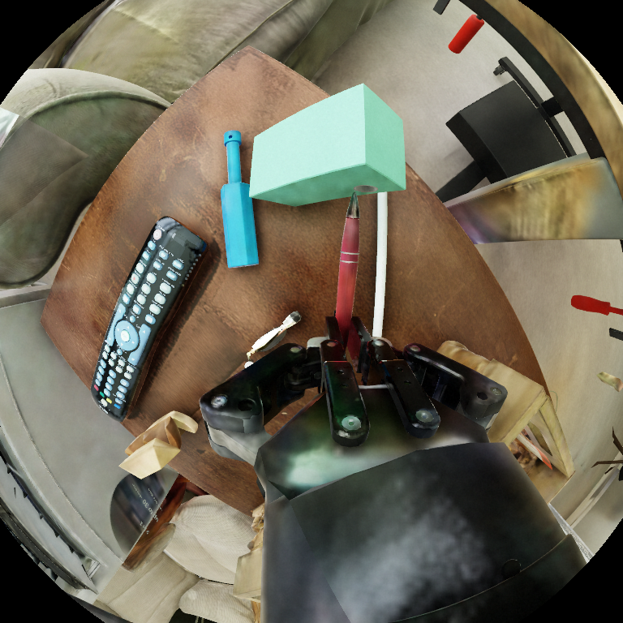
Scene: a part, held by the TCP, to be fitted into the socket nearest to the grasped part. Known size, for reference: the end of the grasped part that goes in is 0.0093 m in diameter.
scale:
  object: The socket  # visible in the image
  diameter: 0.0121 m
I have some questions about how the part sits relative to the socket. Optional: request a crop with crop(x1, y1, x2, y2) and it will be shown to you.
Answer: crop(300, 160, 400, 260)
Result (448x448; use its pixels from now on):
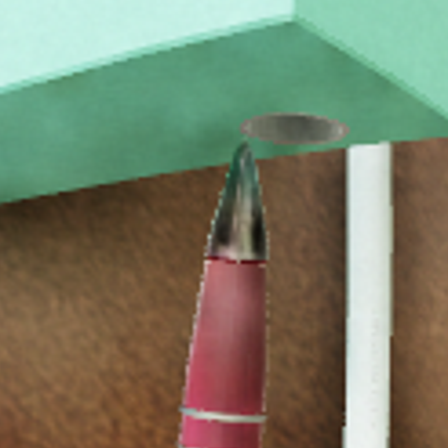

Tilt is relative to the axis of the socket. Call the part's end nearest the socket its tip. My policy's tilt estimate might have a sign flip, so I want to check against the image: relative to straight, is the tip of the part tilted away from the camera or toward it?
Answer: The tip is tilted toward the camera.

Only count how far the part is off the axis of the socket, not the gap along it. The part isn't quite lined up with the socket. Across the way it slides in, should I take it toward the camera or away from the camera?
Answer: toward

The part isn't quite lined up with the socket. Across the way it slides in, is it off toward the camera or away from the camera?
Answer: away

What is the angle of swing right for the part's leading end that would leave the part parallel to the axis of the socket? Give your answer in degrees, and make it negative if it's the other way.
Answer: -3

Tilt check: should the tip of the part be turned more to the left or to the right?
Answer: left

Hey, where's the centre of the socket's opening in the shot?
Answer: (294, 129)

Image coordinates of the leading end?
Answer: (245, 136)

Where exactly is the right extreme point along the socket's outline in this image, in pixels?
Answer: (342, 132)

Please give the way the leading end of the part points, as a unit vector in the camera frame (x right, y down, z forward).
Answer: [0.05, -0.92, -0.38]

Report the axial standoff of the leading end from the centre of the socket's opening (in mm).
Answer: 0.1

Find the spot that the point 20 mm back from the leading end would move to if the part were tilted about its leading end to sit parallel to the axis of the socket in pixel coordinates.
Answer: (241, 283)

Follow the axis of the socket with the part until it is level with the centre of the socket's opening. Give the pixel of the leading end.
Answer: (245, 135)
